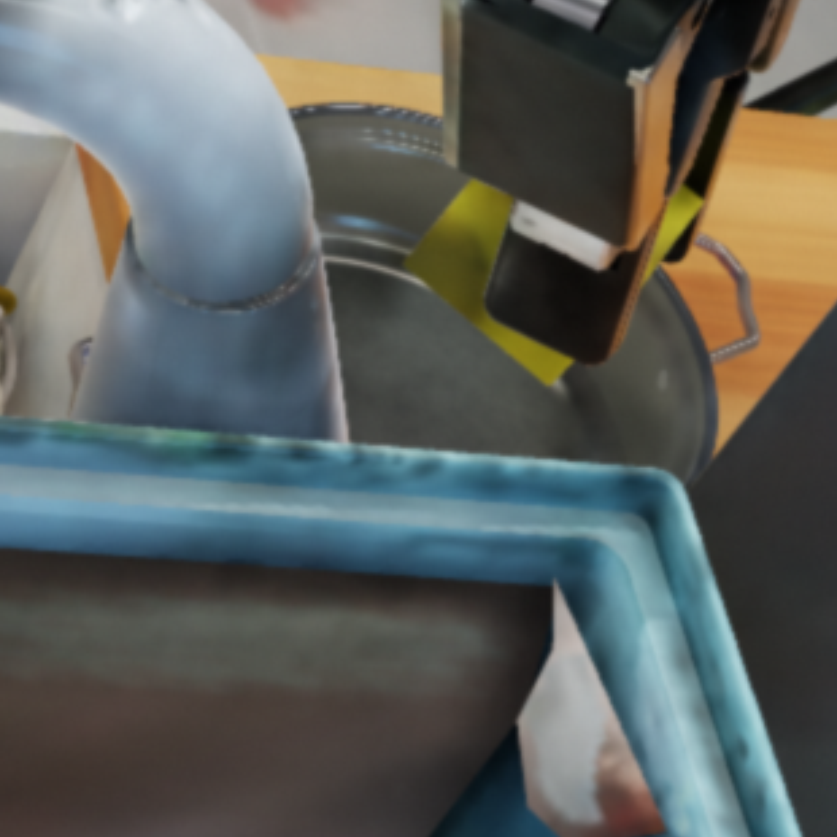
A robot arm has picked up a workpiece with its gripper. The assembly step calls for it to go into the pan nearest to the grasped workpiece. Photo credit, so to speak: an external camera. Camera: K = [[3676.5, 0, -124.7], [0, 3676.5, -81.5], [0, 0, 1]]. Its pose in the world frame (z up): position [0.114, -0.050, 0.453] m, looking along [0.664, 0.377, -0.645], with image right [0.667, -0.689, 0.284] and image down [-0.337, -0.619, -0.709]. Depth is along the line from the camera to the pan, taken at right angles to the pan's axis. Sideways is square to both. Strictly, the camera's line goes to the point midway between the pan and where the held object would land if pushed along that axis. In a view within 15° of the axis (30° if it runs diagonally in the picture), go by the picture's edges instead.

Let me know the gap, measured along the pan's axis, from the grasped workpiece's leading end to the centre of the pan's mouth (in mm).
18.6 mm

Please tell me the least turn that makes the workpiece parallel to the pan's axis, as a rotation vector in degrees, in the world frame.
[-7, -2, 0]

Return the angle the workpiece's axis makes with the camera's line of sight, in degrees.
49°

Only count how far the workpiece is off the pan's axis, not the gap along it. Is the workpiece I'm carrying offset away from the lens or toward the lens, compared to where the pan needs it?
It's offset toward the lens.

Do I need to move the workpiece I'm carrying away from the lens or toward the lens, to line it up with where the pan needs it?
I need to move it away from the lens.

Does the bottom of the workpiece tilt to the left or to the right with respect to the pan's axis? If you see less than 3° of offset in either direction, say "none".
Left

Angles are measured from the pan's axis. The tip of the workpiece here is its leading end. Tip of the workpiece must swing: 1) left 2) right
2

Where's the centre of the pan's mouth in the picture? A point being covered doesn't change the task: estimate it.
(446, 318)

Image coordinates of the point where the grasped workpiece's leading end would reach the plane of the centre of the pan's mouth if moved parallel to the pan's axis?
(464, 354)

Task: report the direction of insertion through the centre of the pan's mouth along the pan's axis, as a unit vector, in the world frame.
[0.00, 0.00, -1.00]

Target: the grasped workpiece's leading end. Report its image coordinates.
(508, 282)

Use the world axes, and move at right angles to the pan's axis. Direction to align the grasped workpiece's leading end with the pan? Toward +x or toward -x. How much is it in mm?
+x, 3.5 mm

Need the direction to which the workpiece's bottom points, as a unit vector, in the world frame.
[-0.03, 0.12, -0.99]

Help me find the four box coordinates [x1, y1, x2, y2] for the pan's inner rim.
[180, 110, 709, 548]
